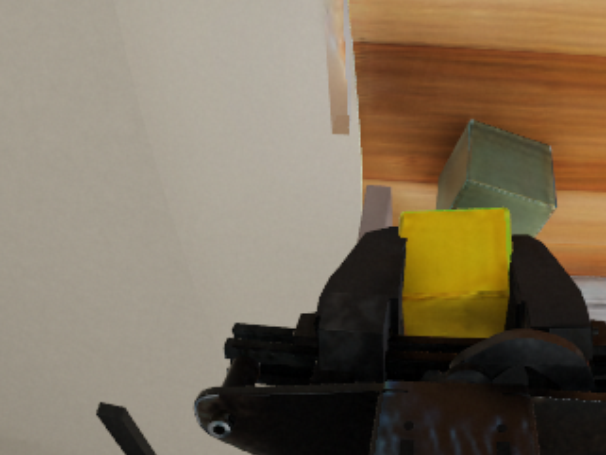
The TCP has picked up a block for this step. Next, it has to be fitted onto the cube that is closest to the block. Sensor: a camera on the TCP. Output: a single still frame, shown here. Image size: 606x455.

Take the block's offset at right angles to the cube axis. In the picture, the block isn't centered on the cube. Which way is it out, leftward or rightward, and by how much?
Leftward, 10.4 mm

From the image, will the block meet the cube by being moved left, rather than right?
No

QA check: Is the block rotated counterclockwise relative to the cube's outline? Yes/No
Yes

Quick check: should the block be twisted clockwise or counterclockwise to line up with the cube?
clockwise

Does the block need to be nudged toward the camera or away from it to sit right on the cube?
Away from it

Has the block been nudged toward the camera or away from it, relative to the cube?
Toward it

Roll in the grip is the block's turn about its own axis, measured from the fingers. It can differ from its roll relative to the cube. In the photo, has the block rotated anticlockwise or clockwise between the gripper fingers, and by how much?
It has rotated 6° anticlockwise between the fingers.

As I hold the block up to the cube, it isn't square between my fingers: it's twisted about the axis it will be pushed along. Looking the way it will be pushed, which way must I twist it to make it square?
Clockwise

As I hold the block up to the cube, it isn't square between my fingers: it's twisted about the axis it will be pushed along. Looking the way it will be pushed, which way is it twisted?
Counterclockwise
